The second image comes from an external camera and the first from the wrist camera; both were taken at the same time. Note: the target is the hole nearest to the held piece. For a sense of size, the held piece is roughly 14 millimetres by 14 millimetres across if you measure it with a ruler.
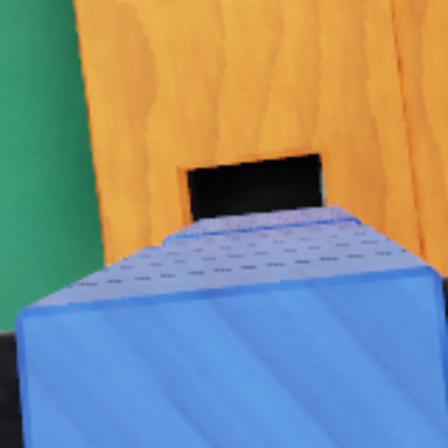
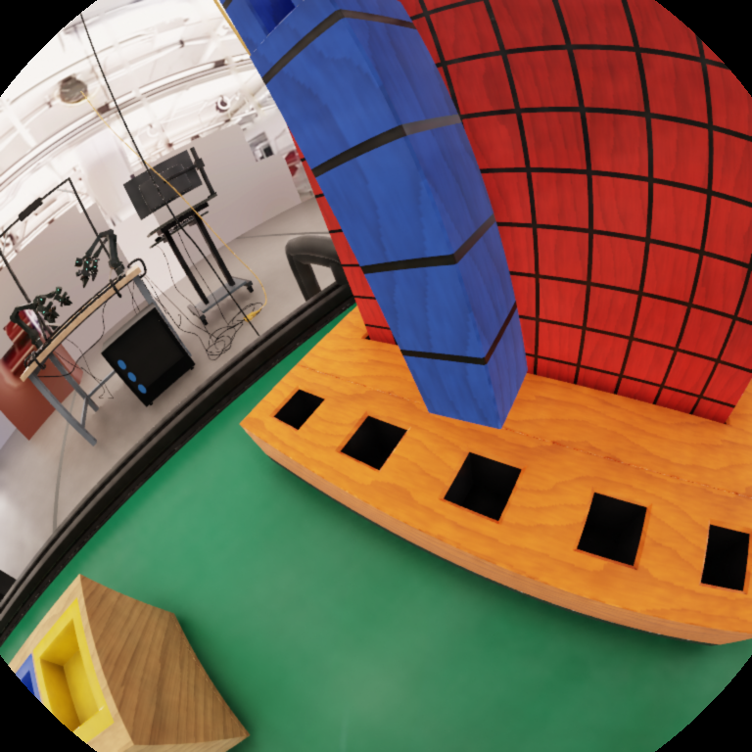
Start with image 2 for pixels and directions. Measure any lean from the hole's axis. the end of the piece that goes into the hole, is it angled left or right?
right

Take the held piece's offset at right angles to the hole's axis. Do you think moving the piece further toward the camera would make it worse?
No

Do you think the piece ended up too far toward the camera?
No

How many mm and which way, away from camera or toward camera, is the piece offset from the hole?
1.0 mm away from the camera.

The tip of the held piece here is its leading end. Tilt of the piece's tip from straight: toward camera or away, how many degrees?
Toward, 3°

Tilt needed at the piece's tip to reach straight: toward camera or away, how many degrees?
Away, 3°
